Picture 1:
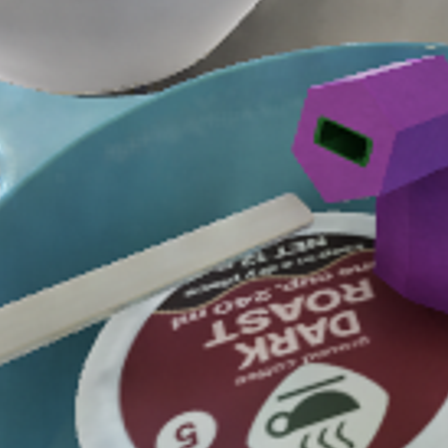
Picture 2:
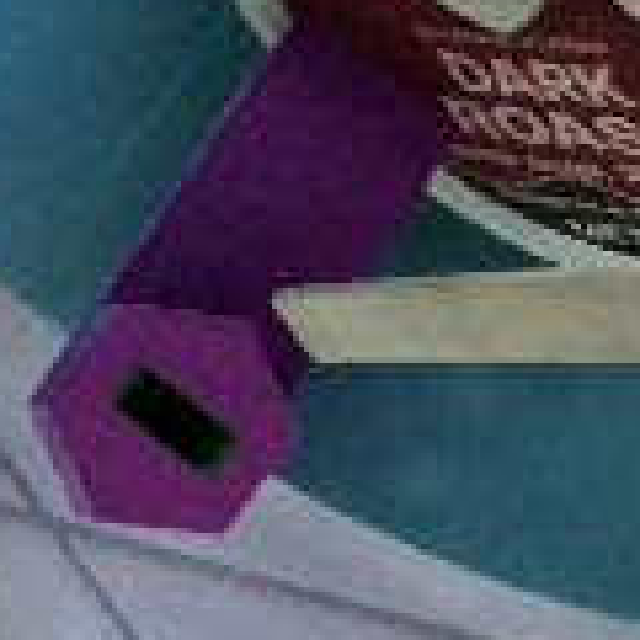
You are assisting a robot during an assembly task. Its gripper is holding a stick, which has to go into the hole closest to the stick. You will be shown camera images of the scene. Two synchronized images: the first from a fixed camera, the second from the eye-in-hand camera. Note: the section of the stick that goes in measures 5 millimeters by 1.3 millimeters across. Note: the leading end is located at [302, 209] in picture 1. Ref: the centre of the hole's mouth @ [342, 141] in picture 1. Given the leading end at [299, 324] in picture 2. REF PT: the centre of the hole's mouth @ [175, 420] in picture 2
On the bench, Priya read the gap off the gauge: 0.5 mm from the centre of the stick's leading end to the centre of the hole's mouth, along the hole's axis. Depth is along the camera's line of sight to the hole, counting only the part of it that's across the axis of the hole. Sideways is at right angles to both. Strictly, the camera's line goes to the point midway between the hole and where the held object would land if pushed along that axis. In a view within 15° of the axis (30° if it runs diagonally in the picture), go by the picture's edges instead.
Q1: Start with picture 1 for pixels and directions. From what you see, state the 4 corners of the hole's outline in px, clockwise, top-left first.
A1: [324, 118], [368, 140], [362, 164], [317, 142]

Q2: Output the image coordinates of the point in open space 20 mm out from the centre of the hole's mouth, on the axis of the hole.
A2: [210, 189]

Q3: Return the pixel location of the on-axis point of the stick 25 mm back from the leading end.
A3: [108, 288]

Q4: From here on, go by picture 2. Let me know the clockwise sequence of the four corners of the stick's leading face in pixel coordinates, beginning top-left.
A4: [267, 297], [283, 285], [331, 350], [314, 362]

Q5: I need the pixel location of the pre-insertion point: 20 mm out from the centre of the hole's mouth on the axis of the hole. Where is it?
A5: [213, 425]

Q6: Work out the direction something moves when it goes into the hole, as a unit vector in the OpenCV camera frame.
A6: [-0.20, 0.02, 0.98]

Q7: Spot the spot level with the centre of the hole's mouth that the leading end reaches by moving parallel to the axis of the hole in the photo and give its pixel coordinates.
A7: [298, 324]

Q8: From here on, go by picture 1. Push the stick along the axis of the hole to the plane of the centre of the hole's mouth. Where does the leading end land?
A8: [305, 207]

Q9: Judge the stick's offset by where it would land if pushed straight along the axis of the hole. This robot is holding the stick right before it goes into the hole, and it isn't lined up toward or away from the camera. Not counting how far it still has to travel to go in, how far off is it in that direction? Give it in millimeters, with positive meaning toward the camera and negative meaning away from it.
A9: -7.7 mm

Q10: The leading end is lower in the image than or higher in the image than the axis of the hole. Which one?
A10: lower

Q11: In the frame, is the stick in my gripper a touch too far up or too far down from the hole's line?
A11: down

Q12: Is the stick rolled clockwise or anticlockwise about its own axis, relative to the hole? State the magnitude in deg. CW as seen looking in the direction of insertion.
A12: clockwise, 16.3 degrees

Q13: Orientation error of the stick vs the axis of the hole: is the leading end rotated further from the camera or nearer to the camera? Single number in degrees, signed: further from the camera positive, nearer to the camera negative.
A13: -4.7

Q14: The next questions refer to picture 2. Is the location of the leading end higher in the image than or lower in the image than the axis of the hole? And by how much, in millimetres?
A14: higher, 5.8 mm

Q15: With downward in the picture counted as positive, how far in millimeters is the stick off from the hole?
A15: -5.8 mm
